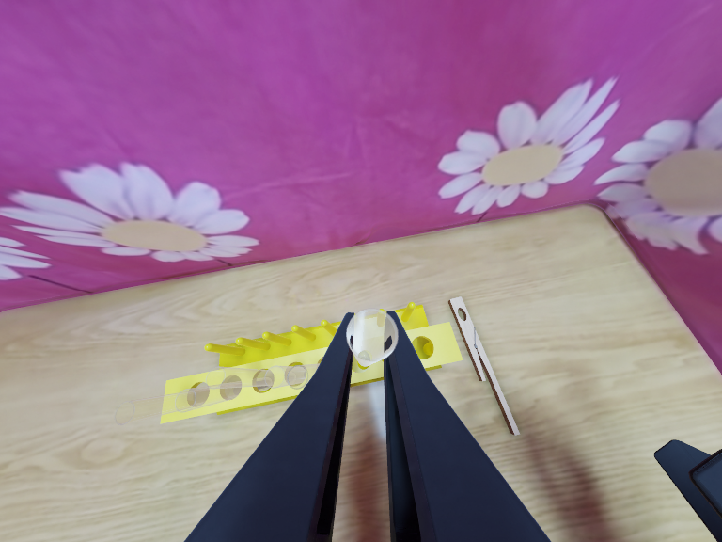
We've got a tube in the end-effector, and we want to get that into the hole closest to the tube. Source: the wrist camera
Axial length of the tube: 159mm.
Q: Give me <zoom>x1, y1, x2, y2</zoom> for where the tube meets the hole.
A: <zoom>310, 310, 410, 410</zoom>
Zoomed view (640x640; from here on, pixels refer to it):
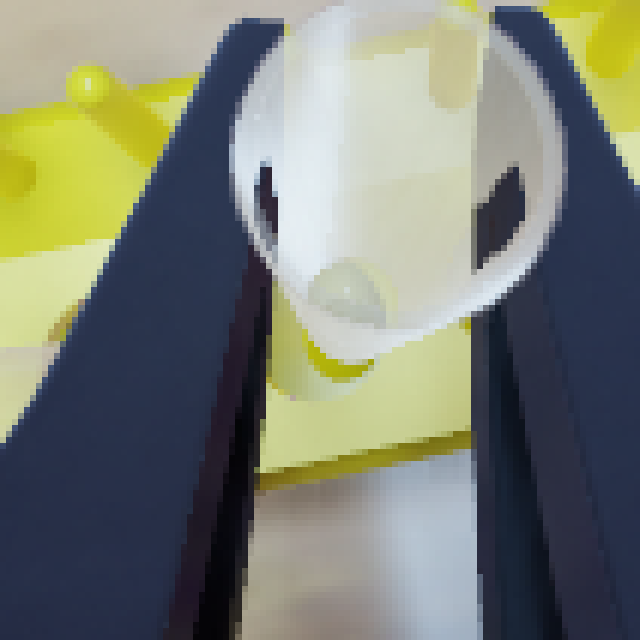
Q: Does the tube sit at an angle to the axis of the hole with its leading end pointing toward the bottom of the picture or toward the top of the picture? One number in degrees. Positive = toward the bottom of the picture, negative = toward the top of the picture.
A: -0.4
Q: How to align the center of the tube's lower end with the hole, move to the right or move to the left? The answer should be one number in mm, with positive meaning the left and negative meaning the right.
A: +6.7
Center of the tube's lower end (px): [351, 311]
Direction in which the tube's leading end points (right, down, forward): [0.00, 0.39, 0.92]
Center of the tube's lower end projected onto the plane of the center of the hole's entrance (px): [358, 318]
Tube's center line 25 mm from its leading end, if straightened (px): [342, 302]
